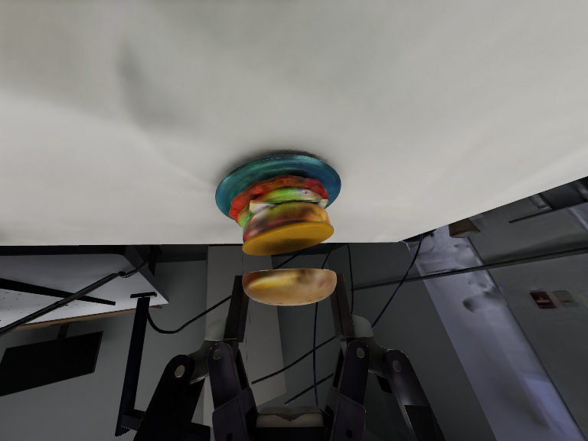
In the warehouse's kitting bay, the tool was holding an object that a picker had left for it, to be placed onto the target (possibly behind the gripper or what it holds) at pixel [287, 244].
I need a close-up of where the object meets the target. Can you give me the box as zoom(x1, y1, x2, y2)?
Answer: zoom(200, 180, 360, 340)
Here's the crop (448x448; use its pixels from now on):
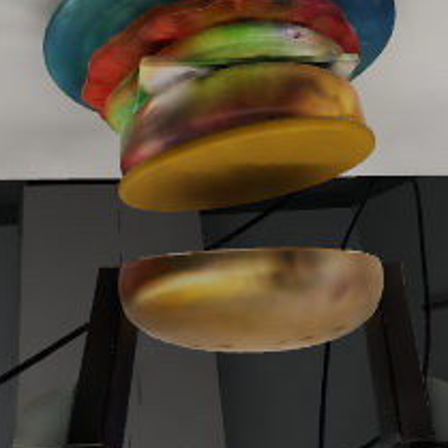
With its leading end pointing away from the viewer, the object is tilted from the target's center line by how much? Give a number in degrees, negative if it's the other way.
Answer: -2
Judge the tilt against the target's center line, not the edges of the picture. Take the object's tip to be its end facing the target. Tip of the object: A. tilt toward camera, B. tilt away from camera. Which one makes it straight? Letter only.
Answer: B
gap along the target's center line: 20.6 mm
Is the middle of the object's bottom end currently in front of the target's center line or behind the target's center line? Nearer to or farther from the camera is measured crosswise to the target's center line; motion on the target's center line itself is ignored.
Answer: behind
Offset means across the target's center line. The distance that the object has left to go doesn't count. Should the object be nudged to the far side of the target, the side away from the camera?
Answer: No
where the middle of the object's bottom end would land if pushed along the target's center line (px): [241, 187]
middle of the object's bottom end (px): [252, 261]
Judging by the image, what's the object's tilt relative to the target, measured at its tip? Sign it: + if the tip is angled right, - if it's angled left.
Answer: 8°
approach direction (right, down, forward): [-0.16, -0.91, 0.39]
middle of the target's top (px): [246, 179]
